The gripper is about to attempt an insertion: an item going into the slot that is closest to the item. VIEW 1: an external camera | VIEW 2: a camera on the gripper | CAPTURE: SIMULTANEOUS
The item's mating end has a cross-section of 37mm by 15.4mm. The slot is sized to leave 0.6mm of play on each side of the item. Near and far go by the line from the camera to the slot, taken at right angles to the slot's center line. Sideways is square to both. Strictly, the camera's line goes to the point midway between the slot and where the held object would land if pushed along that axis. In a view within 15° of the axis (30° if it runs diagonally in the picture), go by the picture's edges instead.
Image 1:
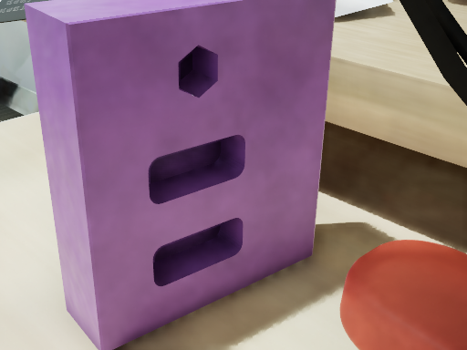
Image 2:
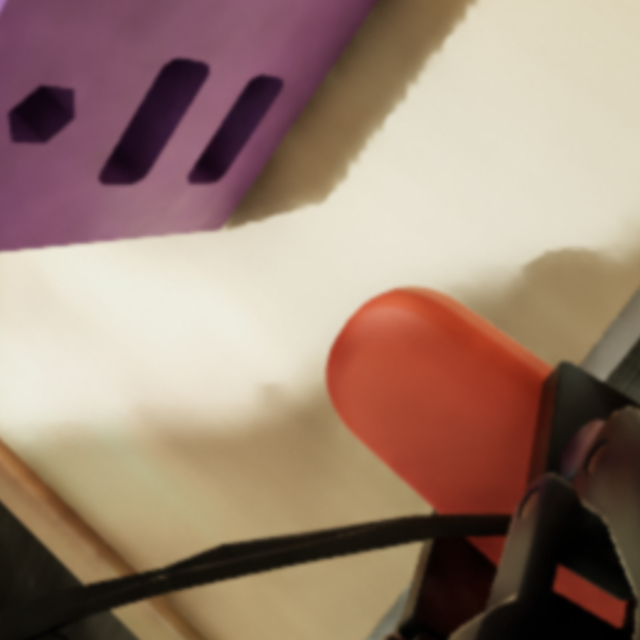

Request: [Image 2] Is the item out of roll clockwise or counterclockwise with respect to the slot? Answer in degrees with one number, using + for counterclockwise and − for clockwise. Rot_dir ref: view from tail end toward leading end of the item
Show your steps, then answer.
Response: Across its leading end, its midline runs from [329, 356] to [371, 291]
Matched to the slot, that would run from [329, 356] to [371, 292]
So it's rolled about 1° clockwise
Answer: -1

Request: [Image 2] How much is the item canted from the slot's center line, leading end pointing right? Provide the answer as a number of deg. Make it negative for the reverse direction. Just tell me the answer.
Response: -7

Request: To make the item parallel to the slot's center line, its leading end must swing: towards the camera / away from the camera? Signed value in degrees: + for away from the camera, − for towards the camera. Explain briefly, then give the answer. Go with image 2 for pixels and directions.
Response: If it were straight, the item would be seen about 77° from end-on
It's seen about 76° from end-on
Its tail end leans 77 - 76 = 1° towards the camera, so its leading end points away from the camera
Answer: -1
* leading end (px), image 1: [361, 270]
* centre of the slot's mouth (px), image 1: [199, 168]
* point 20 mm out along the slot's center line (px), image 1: [237, 192]
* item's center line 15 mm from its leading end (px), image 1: [415, 301]
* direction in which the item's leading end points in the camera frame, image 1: [-0.69, -0.38, 0.61]
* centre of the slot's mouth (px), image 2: [153, 125]
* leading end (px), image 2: [350, 324]
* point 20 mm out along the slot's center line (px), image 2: [207, 180]
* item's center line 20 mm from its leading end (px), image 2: [417, 379]
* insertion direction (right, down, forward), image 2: [-0.70, -0.70, 0.15]
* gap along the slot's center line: 69.5 mm
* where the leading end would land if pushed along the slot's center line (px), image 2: [155, 123]
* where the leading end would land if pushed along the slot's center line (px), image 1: [200, 168]

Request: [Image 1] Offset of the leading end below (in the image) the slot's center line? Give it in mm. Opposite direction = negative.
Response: -0.2

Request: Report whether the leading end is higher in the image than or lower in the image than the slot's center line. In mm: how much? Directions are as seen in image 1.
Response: 0.2 mm higher
